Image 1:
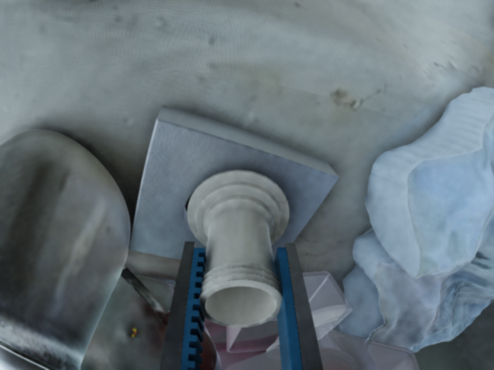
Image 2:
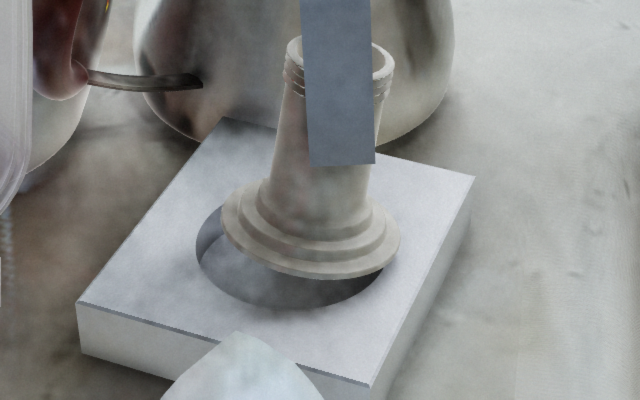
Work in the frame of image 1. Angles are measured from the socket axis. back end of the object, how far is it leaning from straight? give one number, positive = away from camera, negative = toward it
-9°
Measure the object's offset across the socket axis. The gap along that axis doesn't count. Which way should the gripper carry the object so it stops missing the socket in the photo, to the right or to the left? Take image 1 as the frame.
It should carry it to the left.
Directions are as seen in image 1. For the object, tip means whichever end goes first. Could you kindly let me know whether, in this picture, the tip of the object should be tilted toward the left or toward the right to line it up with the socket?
The tip should be tilted toward the left.
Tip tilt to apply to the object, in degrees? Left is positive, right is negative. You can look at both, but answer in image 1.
+6°
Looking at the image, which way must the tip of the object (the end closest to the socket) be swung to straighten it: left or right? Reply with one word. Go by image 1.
left
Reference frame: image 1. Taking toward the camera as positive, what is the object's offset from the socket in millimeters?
5.0 mm
